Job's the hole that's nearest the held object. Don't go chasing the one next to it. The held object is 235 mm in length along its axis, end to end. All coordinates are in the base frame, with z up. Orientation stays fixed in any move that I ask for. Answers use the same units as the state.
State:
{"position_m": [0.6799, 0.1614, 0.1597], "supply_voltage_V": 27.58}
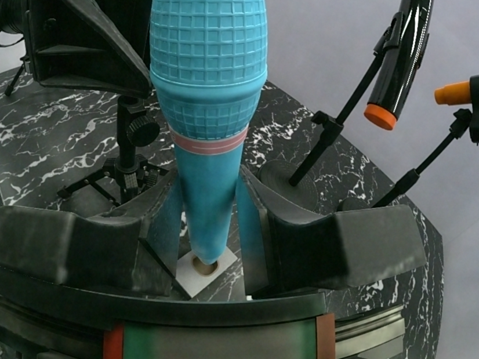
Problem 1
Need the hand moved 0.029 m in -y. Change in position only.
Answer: [0.0000, -0.0290, 0.0000]

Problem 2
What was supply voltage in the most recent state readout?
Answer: 27.58 V
